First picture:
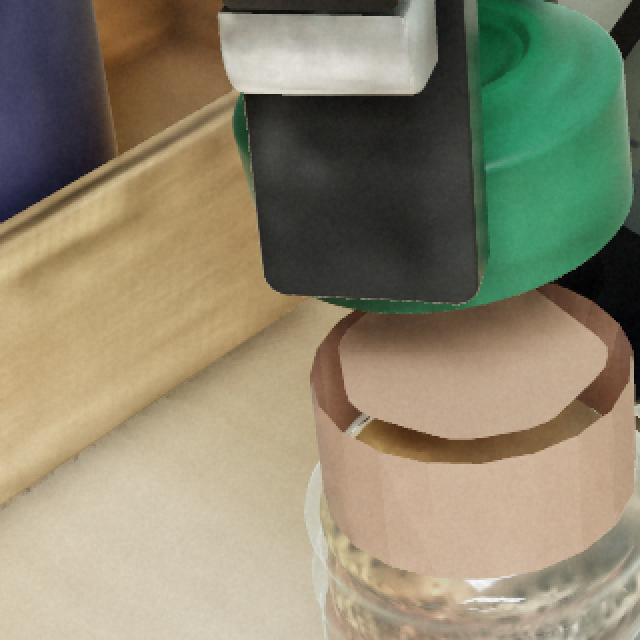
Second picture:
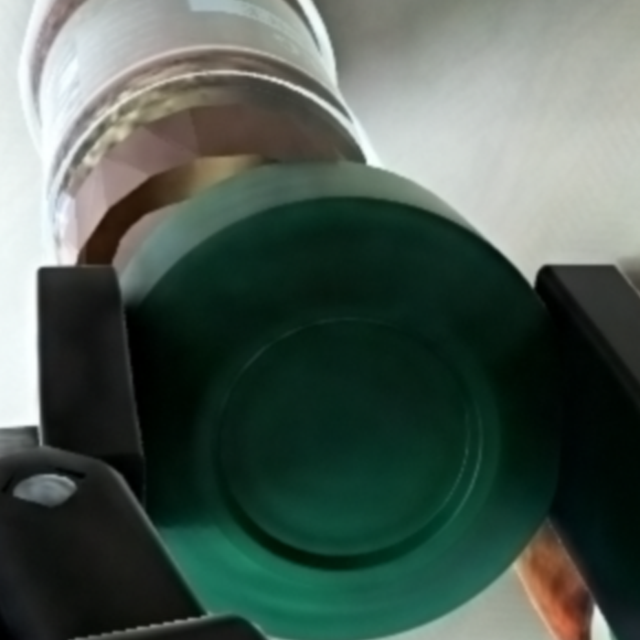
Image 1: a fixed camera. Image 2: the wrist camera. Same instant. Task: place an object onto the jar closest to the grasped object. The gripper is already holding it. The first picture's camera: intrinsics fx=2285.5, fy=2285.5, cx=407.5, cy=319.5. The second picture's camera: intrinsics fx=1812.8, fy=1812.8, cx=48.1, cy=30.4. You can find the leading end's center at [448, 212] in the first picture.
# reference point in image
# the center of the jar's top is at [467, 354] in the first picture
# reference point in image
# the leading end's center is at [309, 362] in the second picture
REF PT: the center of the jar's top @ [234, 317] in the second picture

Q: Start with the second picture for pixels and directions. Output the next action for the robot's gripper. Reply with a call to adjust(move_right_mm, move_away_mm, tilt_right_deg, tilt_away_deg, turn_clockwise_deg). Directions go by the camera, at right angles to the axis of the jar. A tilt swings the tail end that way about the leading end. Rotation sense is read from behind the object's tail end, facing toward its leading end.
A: adjust(-5.9, 0.6, -2, 5, 0)
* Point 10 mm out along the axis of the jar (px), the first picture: [462, 278]
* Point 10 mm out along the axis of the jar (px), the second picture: [245, 360]
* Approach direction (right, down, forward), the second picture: [-0.01, -0.27, 0.96]
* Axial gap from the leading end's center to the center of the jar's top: 15 mm
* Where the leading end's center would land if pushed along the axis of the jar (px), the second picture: [288, 297]
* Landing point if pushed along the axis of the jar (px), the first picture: [456, 324]
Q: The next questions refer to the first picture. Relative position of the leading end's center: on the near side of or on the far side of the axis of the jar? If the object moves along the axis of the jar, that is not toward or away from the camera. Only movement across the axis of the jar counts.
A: Far side
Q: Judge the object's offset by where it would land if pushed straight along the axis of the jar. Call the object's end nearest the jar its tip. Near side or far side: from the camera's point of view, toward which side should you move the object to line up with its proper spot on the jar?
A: Near side
